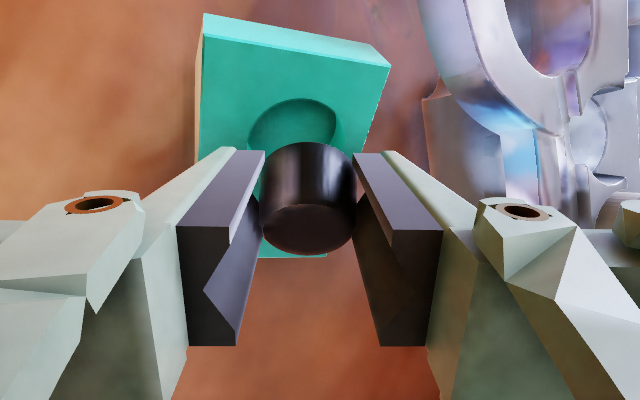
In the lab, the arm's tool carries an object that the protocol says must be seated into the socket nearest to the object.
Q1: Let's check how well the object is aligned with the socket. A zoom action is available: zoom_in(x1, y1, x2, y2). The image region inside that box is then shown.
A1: zoom_in(190, 20, 430, 260)
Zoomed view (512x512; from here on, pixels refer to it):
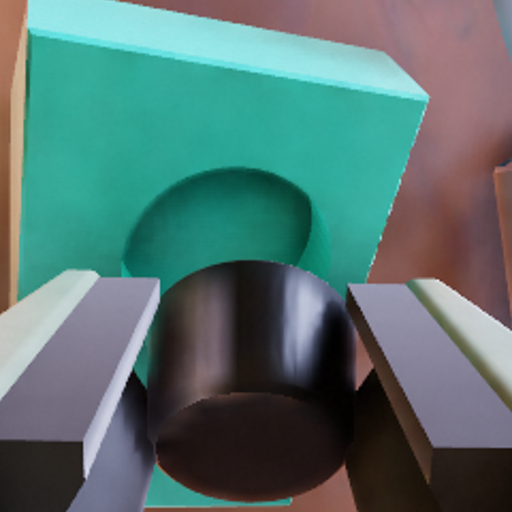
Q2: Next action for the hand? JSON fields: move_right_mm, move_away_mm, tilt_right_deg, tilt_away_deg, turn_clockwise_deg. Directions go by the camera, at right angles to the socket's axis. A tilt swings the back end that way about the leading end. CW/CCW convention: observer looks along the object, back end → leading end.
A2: {"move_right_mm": 0.1, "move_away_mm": -2.1, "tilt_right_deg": 14, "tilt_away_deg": -6, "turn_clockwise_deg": 0}
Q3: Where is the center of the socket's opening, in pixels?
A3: (229, 266)
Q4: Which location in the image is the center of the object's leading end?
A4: (252, 337)
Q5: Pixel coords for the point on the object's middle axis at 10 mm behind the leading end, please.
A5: (251, 393)
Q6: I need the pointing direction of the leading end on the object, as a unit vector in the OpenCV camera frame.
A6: [-0.02, -0.76, 0.65]
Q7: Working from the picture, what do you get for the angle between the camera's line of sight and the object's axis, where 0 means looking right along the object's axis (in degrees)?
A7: 46
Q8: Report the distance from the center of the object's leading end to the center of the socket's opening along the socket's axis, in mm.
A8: 15.6
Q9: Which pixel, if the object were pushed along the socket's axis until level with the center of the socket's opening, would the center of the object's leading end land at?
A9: (232, 278)
